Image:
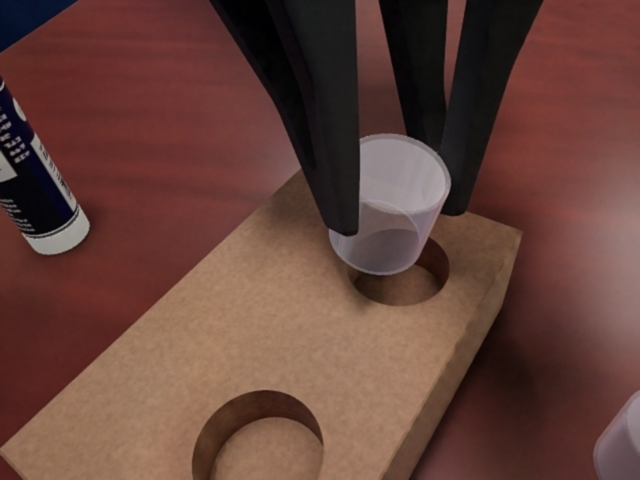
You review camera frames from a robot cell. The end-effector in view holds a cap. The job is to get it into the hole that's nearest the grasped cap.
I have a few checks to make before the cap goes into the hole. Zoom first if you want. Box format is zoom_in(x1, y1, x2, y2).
zoom_in(260, 110, 520, 370)
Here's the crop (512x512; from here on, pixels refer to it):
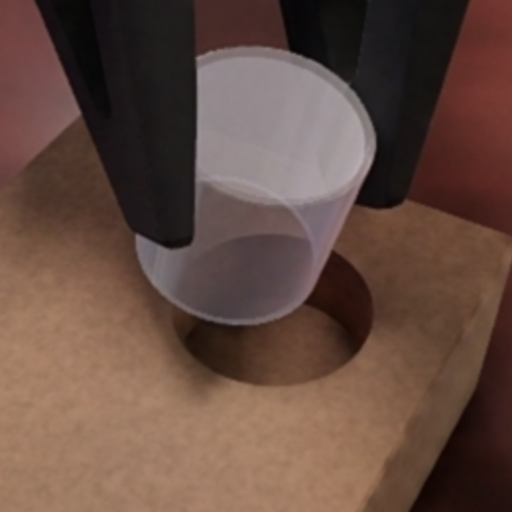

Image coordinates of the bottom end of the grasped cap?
(228, 246)

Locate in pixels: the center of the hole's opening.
(270, 304)

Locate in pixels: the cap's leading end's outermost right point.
(320, 257)

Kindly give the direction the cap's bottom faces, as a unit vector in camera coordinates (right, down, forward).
[-0.09, 0.58, 0.81]

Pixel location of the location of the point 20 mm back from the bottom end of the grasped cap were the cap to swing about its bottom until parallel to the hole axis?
(225, 130)

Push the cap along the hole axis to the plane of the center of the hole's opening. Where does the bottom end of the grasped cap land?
(229, 304)

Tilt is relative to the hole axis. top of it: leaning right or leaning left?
right

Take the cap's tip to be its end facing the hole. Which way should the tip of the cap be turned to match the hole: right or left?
Right

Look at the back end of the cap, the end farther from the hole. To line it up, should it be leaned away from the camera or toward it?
Away

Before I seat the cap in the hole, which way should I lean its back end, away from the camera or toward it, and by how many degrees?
Away from the camera, by 7 degrees.
